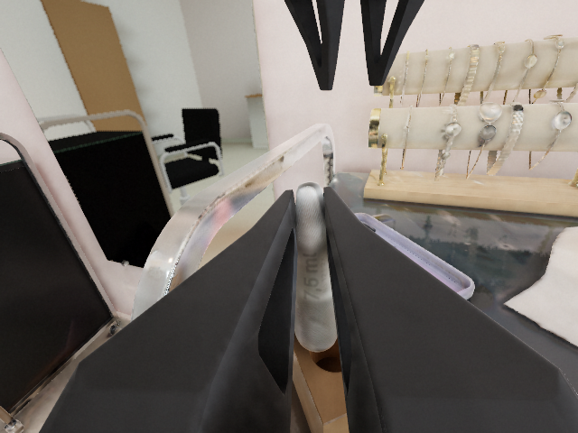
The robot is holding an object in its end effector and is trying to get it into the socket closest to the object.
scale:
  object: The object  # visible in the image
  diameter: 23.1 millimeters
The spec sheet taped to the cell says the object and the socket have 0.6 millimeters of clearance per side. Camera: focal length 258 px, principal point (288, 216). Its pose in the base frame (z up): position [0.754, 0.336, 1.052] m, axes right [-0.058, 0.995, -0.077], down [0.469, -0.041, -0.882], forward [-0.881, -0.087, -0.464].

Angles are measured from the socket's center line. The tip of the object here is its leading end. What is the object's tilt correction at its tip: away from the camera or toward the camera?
The tip needs 7° toward the camera.
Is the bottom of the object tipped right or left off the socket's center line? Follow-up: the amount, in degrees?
0 deg
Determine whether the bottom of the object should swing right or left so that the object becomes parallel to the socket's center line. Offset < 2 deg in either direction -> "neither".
neither
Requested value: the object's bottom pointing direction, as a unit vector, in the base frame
[-0.11, 0.01, -0.99]
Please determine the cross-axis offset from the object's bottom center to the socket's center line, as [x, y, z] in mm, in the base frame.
[7.4, 7.8, 0.0]
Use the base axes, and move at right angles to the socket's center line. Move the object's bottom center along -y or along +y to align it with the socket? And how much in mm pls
7.8 mm +y
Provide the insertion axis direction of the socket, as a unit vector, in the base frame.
[0.00, 0.00, -1.00]
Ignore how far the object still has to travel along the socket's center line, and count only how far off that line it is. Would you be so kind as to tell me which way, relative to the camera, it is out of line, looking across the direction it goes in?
Away from the camera
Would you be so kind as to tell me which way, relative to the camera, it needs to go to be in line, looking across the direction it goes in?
Toward the camera
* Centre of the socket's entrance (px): (333, 348)
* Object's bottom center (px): (316, 333)
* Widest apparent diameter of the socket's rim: 50 px
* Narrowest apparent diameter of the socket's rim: 43 px
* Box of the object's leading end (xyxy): [297, 316, 336, 353]
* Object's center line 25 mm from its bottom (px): (314, 304)
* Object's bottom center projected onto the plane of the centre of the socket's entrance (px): (316, 335)
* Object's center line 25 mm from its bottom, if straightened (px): (315, 299)
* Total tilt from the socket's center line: 7 deg
